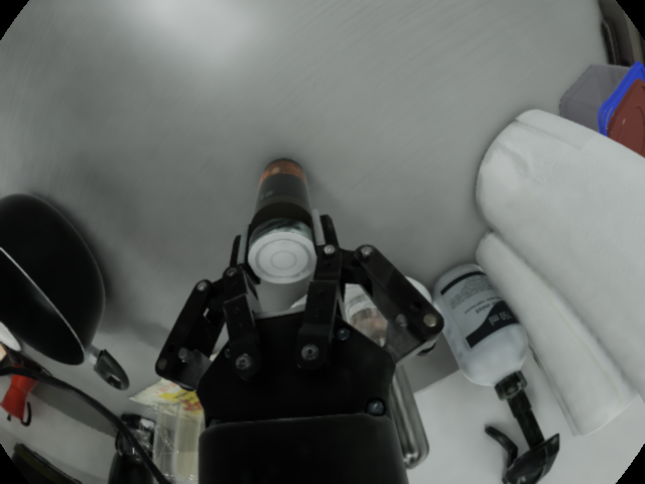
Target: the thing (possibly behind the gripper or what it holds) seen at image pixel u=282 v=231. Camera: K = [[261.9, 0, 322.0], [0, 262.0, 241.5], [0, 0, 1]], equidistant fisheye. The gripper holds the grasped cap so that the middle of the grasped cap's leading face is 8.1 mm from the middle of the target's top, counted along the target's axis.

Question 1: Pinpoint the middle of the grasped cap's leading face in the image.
x=282, y=245
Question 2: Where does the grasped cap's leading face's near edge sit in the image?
x=283, y=218
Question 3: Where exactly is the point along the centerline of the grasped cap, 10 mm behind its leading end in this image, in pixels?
x=283, y=257
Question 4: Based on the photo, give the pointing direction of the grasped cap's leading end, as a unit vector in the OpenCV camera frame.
[-0.15, -0.66, 0.74]
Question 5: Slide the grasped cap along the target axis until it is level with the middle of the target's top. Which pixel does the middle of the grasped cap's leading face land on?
x=282, y=237
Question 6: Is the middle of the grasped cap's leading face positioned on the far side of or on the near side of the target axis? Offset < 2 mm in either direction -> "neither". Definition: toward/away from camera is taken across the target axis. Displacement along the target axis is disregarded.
Far side
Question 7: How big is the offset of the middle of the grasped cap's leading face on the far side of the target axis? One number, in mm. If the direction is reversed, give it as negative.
+4.8
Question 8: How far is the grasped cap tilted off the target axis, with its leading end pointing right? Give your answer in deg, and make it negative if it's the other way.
-2
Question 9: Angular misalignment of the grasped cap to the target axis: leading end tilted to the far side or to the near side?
Near side
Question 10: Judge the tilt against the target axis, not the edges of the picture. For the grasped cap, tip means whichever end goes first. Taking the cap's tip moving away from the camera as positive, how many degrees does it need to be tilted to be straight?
5°
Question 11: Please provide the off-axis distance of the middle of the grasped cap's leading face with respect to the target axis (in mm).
4.8 mm
